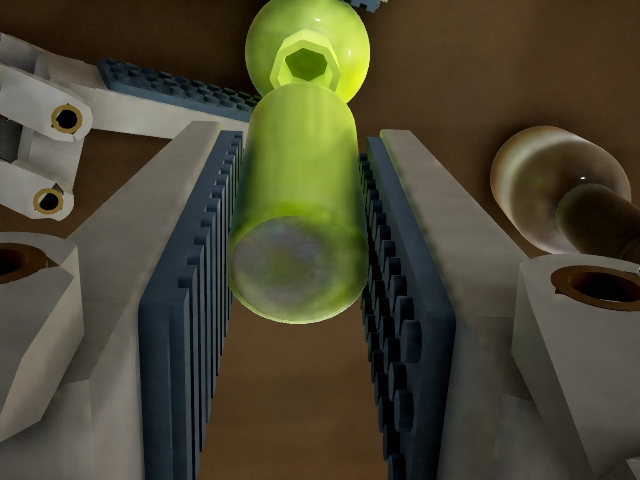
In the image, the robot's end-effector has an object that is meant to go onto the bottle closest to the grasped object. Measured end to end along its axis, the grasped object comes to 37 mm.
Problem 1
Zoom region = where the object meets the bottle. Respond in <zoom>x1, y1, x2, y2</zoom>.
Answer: <zoom>150, 0, 470, 320</zoom>
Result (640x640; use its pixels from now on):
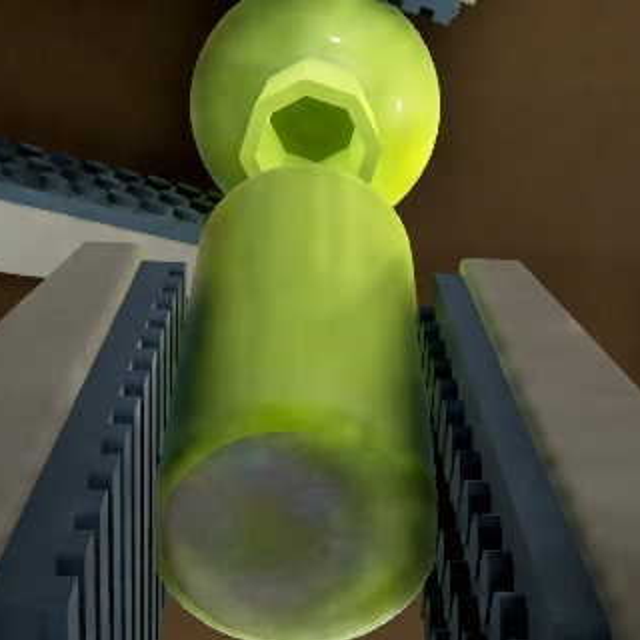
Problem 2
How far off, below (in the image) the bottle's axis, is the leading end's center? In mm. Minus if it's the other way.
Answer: 6.1
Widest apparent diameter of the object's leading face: 213 px
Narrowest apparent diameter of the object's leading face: 192 px
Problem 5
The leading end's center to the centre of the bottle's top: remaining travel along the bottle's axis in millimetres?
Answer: Unclear from nearly end-on: probably 17 to 31 mm. A side view would help.
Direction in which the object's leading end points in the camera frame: [0.00, -0.57, 0.82]
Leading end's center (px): [304, 260]
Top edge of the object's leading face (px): [303, 159]
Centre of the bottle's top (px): [310, 152]
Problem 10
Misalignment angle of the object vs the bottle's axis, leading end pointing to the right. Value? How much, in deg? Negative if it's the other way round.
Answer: 1
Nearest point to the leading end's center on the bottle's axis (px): [308, 182]
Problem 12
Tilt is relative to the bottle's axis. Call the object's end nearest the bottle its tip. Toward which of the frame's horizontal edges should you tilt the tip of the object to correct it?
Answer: Toward the bottom edge
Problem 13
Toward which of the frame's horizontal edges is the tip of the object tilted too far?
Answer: Toward the top edge
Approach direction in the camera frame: [-0.01, -0.33, 0.95]
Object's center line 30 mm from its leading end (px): [295, 477]
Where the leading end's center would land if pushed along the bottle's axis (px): [307, 219]
